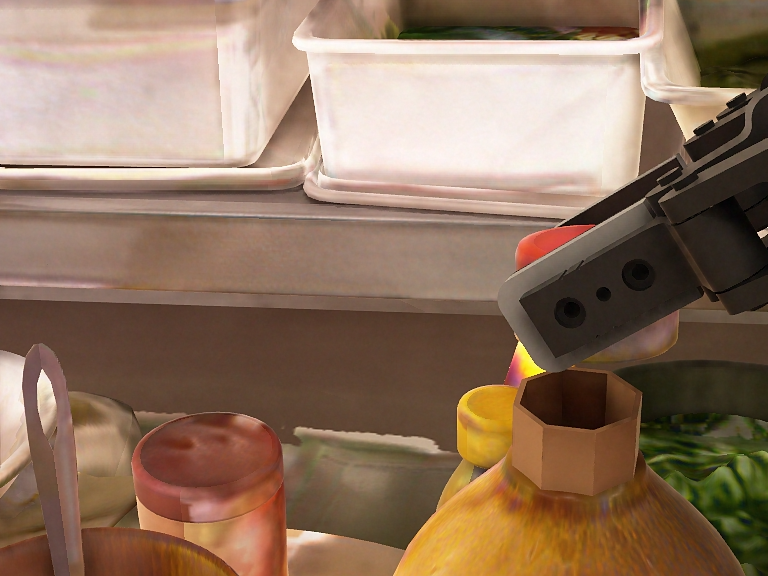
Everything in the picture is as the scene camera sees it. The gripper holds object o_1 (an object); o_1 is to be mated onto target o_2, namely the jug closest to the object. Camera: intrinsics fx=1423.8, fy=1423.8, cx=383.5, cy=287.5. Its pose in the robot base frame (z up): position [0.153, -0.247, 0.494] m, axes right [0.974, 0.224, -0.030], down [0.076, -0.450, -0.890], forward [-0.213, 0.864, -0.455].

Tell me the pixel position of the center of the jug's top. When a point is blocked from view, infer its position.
[578, 397]
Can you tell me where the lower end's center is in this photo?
[595, 337]
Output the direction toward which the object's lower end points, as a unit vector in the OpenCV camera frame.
[0.02, 0.96, 0.29]
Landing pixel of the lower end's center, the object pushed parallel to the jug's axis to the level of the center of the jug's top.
[592, 408]
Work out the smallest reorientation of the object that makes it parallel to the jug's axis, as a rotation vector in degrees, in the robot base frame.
[10, 2, 0]
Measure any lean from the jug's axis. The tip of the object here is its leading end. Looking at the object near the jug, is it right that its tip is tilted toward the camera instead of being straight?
Yes
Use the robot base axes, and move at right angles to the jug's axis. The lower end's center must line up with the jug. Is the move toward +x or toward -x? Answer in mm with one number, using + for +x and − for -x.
-4
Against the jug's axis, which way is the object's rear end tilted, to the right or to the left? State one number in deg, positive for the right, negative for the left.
-1
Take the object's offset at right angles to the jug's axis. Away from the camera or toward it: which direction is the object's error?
Toward the camera.
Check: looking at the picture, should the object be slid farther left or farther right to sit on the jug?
Farther left
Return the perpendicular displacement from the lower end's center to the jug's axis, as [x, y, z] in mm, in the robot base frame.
[-3.5, 4.0, 0.0]
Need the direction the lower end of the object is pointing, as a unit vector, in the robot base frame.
[0.03, -0.18, -0.98]
